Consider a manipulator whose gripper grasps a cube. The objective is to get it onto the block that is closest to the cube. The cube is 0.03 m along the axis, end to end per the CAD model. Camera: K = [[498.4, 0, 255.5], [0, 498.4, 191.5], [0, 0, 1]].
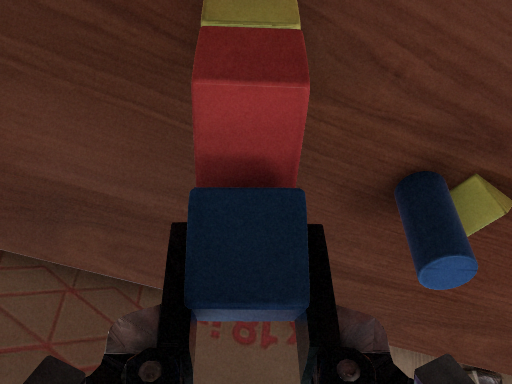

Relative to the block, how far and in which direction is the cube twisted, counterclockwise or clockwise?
It's twisted 2° counterclockwise.
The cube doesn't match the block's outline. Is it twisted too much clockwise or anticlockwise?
anticlockwise
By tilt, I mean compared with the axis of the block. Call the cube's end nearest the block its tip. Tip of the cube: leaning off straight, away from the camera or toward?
Toward
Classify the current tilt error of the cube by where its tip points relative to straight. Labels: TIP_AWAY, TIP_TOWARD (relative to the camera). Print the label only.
TIP_TOWARD
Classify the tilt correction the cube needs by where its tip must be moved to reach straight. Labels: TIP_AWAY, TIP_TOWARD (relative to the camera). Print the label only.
TIP_AWAY
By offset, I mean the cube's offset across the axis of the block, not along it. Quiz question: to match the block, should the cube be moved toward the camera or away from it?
Toward it
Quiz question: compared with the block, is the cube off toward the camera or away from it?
Away from it
